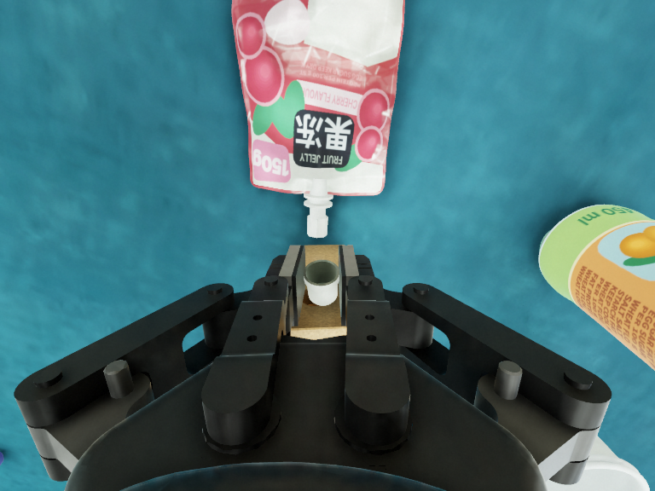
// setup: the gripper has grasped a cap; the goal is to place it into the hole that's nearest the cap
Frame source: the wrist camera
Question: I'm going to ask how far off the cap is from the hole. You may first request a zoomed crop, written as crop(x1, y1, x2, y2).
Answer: crop(290, 250, 390, 350)
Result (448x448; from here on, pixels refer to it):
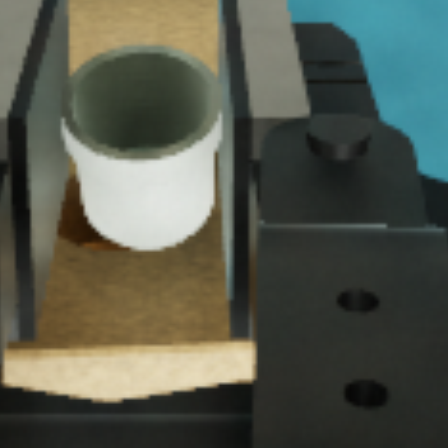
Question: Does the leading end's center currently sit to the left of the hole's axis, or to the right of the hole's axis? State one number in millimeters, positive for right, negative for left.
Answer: 3.8
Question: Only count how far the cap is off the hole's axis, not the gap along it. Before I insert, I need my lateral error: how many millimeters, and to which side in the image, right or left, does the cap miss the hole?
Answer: 3.8 mm, right
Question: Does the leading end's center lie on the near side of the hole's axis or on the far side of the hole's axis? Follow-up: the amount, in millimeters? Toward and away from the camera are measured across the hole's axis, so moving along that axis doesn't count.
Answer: Near side, 2.6 mm
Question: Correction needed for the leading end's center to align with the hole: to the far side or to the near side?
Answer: Far side
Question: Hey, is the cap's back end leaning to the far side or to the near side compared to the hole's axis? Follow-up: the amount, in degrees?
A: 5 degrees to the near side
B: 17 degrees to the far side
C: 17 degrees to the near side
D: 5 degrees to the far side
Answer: C
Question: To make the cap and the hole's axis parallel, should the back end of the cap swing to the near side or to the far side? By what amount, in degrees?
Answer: Far side, 17 degrees
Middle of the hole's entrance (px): (115, 207)
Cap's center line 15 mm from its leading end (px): (142, 112)
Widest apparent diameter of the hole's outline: 148 px
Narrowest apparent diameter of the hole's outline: 82 px
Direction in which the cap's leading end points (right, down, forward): [0.04, 0.75, 0.65]
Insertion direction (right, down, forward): [-0.03, 0.91, 0.40]
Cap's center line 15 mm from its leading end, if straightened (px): (152, 87)
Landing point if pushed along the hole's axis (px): (148, 221)
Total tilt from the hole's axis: 18 degrees
